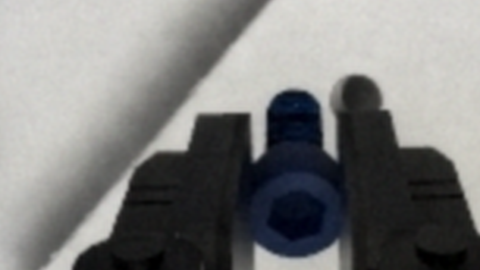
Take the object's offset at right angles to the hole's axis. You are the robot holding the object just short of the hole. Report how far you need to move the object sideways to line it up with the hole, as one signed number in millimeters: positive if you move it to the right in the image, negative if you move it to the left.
+4.3 mm
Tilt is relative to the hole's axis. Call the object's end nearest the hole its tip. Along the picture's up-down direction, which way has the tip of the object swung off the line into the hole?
Upward
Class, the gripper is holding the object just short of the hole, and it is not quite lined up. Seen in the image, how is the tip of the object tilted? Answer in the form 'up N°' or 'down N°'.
up 22°
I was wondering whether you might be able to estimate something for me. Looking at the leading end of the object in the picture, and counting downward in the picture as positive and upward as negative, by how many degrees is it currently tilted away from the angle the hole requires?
-22°
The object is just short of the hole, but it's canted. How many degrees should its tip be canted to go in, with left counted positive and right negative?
-11°
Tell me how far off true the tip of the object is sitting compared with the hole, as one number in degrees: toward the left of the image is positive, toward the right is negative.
11°
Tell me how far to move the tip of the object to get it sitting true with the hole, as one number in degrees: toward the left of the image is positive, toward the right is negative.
-11°
